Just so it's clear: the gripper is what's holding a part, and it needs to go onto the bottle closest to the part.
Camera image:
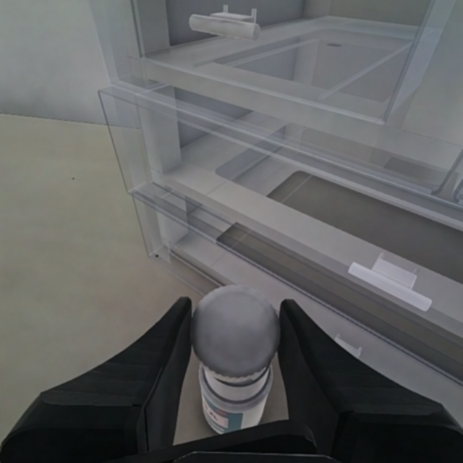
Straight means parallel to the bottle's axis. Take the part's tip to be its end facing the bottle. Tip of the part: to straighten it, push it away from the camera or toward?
Toward
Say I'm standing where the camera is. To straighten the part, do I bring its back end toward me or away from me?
Away
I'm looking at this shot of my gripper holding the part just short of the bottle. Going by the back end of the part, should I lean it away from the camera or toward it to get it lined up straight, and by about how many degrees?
Away from the camera, 15°
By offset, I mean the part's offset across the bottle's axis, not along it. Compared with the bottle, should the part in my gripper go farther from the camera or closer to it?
It should go closer to the camera.
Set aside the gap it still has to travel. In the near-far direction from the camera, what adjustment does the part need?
Move it nearer the camera.
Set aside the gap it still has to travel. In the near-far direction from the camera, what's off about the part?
It's too far from the camera.
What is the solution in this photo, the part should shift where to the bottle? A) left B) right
B
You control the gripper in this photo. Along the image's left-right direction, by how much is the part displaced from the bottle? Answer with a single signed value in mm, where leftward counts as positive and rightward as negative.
+2.3 mm
